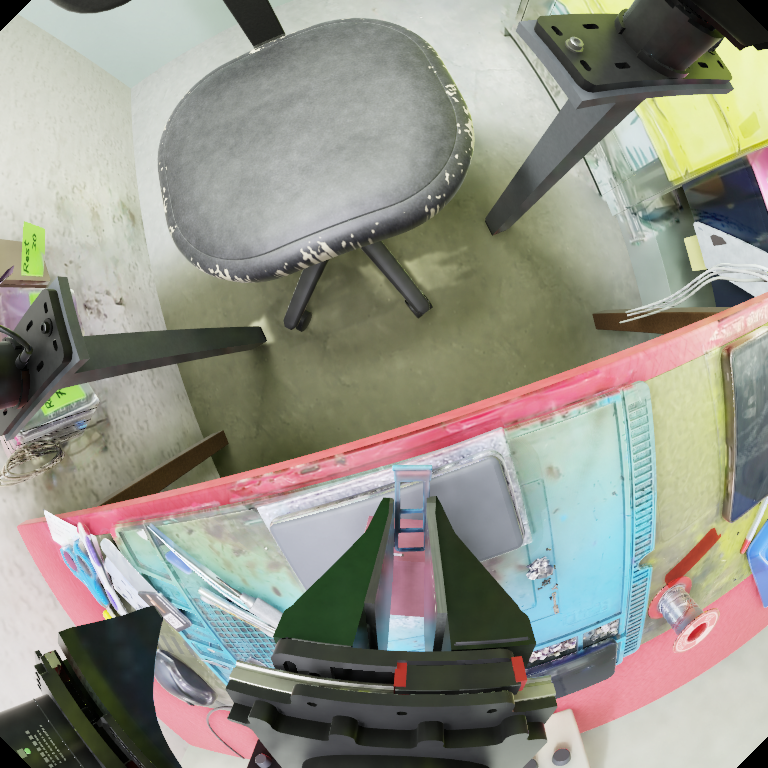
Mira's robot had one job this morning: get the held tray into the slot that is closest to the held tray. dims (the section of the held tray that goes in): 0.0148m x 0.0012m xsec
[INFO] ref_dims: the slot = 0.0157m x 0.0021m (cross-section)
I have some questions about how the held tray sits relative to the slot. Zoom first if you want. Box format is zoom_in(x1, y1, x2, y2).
zoom_in(290, 430, 520, 660)
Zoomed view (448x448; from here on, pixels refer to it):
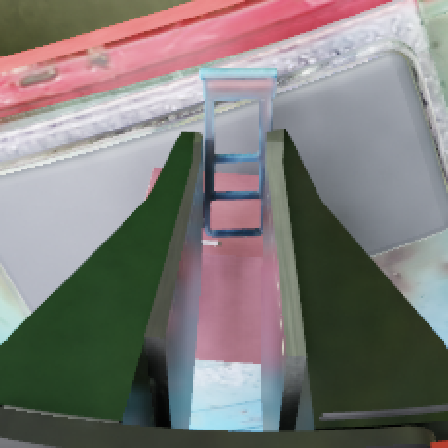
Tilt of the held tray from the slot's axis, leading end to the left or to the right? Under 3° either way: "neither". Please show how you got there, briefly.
Leading end at (234, 236)
30 mm back along its center line: (237, 121)
If it were straight, that would be at (246, 124)
The difference has a component of 8.8 px to the left
At about 4.63 px/mm, that's 8.8 / 4.63 = 1.9 mm
Its rear end leans asin(1.9 / 30) = 4° that way, so its leading end points to the right
Final answer: Right
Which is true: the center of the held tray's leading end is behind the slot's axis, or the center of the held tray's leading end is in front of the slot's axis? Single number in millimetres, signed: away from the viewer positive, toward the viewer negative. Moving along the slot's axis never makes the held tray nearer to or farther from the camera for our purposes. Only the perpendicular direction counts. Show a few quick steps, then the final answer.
Leading end at (234, 236), slot at (187, 241)
Gap along the axis ≈ 14.7 mm
Pushed straight in, it lands at (229, 282)
Its miss has a component of 38.4 px toward the viewer
Scale that way ≈ 2.36 px/mm
Offset = 38.4 / 2.36 = 16.3 mm
Final answer: -16.3
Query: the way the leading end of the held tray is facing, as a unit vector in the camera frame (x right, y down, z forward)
[0.01, 0.99, 0.11]
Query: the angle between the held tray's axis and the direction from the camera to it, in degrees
57°
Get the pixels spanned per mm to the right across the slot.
3.8
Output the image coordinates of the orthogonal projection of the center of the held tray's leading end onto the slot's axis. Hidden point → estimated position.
(191, 195)
